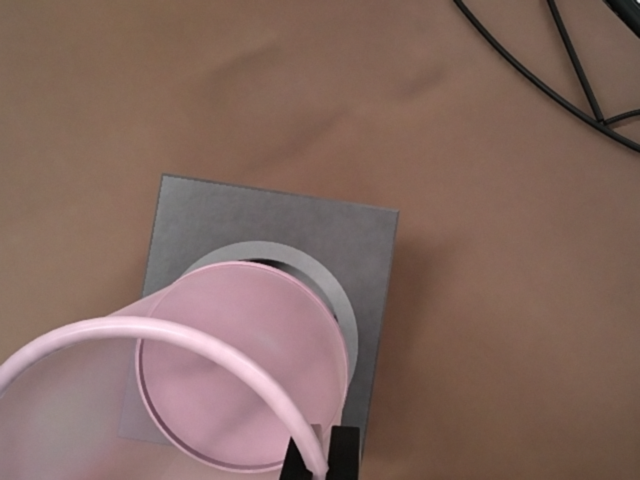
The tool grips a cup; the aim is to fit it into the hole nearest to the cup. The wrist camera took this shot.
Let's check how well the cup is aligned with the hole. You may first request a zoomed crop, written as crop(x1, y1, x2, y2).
crop(50, 140, 390, 480)
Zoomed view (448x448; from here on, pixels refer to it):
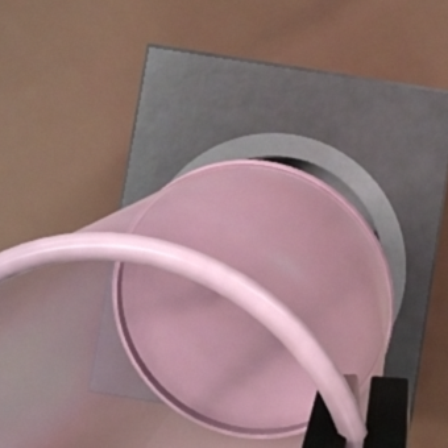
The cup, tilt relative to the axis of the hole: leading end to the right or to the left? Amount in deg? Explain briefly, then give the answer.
Leading end at (253, 299)
50 mm back along its center line: (198, 375)
If it were straight, that would be at (226, 332)
The difference has a component of 28.2 px to the left
At about 4.39 px/mm, that's 28.2 / 4.39 = 6.4 mm
Its back end leans asin(6.4 / 50) = 7° that way, so its leading end points to the right
So: right, 7°
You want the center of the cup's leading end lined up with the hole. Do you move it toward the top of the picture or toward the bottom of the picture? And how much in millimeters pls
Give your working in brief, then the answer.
Leading end at (253, 299), hole at (272, 266)
Gap along the axis ≈ 70.9 mm
Pushed straight in, it lands at (275, 270)
Its miss has a component of 3.7 px toward the bottom of the picture
Scale that way ≈ 2.66 px/mm
Offset = 3.7 / 2.66 = 1.4 mm
So: up, 1.4 mm
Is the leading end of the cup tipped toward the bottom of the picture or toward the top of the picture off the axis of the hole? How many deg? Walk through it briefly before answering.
Leading end at (253, 299)
50 mm back along its center line: (198, 375)
If it were straight, that would be at (226, 332)
The difference has a component of 43.9 px toward the bottom of the picture
At about 4.45 px/mm, that's 43.9 / 4.45 = 9.9 mm
Its back end leans asin(9.9 / 50) = 11° that way, so its leading end points toward the top of the picture
So: up, 11°
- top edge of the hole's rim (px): (273, 155)
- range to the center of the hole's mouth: 30.8 cm
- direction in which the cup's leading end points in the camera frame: [0.12, -0.14, 0.98]
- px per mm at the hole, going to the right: 2.6
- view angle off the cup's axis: 25°
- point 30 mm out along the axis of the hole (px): (264, 276)
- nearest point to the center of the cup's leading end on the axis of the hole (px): (248, 294)
